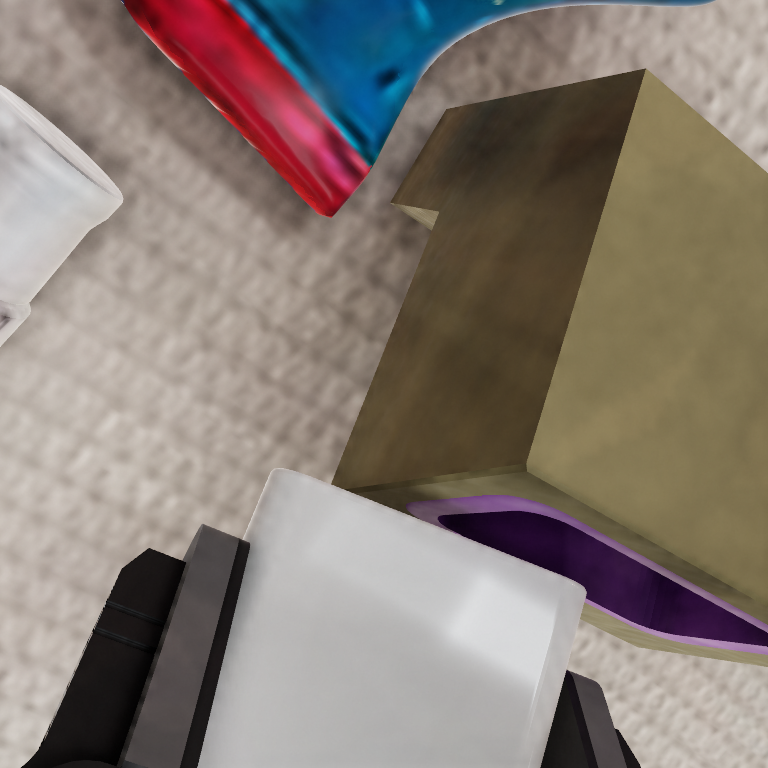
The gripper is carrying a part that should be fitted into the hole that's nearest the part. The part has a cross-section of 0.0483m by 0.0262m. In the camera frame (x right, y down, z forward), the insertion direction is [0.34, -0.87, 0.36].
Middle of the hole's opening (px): [606, 581]
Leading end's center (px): [419, 534]
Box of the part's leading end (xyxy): [267, 460, 600, 592]
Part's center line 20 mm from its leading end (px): [374, 665]
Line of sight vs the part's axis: 81.3 degrees
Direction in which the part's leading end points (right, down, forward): [0.34, -0.89, 0.31]
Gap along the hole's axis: 3.0 mm
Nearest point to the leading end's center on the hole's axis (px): [601, 601]
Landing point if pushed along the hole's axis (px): [425, 515]
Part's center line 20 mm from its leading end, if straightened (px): [373, 665]

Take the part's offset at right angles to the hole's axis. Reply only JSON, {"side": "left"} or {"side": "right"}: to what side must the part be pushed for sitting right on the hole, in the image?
{"side": "right"}

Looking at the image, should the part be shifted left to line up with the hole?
No

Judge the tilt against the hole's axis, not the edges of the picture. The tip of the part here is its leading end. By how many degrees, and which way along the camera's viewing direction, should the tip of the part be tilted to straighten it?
3.2° away from the camera

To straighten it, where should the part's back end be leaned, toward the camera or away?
It should be leaned toward the camera.

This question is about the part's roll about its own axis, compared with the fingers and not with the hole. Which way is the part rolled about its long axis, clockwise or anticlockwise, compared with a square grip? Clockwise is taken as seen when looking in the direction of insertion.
Anticlockwise

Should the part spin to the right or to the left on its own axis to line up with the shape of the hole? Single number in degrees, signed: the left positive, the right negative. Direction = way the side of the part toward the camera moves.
-18.1

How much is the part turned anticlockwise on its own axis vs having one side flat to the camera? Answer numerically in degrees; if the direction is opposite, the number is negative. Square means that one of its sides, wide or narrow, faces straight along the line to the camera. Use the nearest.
-10.1

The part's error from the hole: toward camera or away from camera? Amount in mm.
Toward camera, 3.7 mm.
